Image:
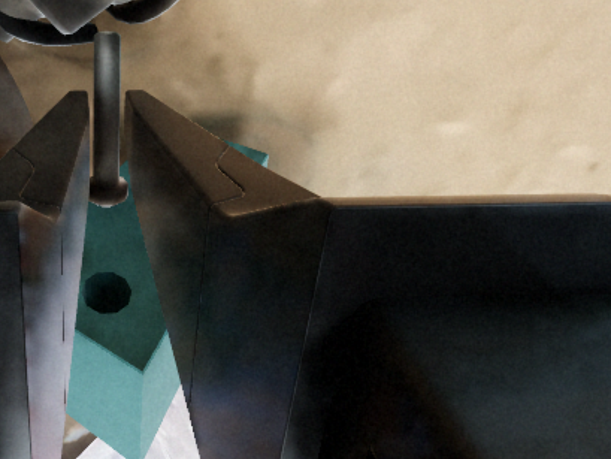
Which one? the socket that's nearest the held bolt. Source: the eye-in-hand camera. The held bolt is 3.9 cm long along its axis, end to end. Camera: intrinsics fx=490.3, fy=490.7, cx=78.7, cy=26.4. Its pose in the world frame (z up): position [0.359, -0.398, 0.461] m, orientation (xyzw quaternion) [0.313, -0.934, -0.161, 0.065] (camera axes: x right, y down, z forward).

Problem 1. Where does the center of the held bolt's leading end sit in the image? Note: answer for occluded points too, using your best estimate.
[105, 200]
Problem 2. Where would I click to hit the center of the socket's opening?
[106, 291]
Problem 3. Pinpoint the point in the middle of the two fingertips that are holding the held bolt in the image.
[102, 112]
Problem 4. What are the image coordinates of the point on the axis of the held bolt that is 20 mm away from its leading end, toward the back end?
[106, 116]
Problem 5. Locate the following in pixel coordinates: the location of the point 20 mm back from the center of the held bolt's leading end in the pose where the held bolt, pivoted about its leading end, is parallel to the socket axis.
[106, 124]
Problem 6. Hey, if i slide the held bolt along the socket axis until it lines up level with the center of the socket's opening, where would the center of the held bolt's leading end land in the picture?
[105, 304]
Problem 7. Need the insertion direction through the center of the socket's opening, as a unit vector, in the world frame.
[-0.62, 0.79, 0.00]
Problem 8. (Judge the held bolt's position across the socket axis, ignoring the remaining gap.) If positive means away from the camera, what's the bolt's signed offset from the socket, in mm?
-3.8 mm
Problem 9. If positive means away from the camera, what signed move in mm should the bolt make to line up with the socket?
+3.8 mm
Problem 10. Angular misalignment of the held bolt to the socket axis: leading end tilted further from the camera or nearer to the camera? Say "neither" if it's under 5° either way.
nearer
